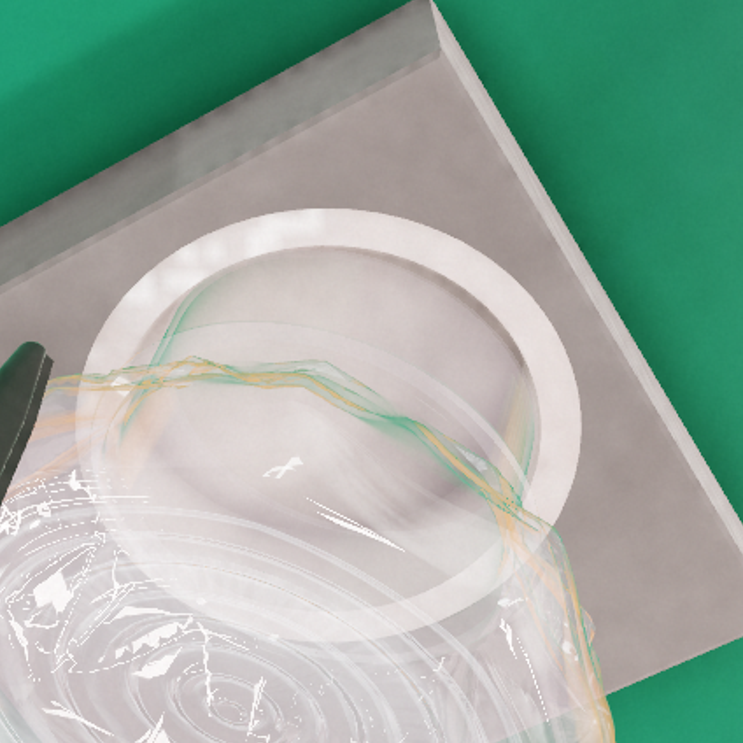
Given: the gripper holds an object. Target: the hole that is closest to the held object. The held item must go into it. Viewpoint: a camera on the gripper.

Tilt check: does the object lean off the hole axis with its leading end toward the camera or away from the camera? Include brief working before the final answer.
Leading end at (343, 400)
30 mm back along its center line: (266, 614)
If it were straight, that would be at (353, 570)
The difference has a component of 54.9 px away from the camera
At about 8.83 px/mm, that's 54.9 / 8.83 = 6.2 mm
Its back end leans asin(6.2 / 30) = 12° that way, so its leading end points toward the camera
Answer: toward
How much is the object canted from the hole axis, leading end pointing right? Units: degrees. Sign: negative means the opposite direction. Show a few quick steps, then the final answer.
Leading end at (343, 400)
30 mm back along its center line: (266, 614)
If it were straight, that would be at (353, 570)
The difference has a component of 90.3 px left
At about 10.69 px/mm, that's 90.3 / 10.69 = 8.4 mm
Its back end leans asin(8.4 / 30) = 16° that way, so its leading end points right
Answer: 16
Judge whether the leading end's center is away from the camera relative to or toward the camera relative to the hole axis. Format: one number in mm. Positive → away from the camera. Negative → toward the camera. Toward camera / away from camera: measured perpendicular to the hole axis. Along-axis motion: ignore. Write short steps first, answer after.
Leading end at (343, 400), hole at (325, 436)
Gap along the axis ≈ 9.5 mm
Pushed straight in, it lands at (340, 356)
Its miss has a component of 79.5 px toward the camera
Scale that way ≈ 7.61 px/mm
Offset = 79.5 / 7.61 = 10.4 mm
Answer: -10.4
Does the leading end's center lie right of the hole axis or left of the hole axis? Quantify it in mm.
right, 2.2 mm
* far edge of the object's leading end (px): (360, 535)
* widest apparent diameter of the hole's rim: 426 px
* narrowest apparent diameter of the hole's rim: 364 px
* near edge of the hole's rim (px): (315, 245)
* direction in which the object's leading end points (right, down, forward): [0.32, -0.56, 0.77]
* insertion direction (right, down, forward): [0.06, -0.37, 0.93]
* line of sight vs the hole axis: 32 degrees
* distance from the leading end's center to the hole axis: 10.7 mm
